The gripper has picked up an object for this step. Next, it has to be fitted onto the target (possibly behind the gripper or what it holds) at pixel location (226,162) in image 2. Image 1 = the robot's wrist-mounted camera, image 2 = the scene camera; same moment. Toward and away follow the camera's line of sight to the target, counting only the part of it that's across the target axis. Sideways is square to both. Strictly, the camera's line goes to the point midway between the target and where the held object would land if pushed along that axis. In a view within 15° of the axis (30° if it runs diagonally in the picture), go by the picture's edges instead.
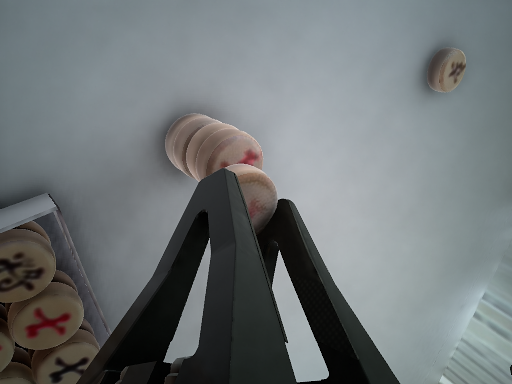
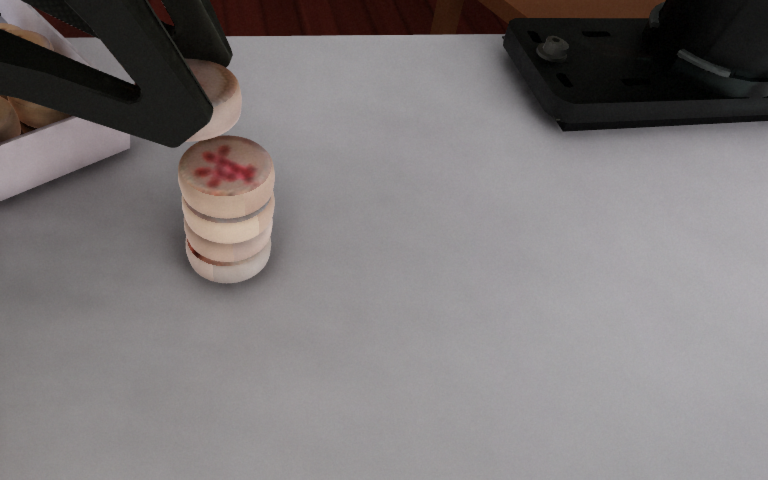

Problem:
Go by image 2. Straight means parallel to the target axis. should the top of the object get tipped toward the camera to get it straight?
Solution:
yes
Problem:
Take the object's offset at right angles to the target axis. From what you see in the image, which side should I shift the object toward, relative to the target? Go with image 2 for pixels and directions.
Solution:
The right
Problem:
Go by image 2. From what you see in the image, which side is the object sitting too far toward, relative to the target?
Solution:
The left
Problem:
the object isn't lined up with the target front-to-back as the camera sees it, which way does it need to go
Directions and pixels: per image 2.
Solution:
forward, toward the camera
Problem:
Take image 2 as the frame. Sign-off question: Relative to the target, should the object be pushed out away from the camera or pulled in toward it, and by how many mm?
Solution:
In toward the camera, 6.1 mm
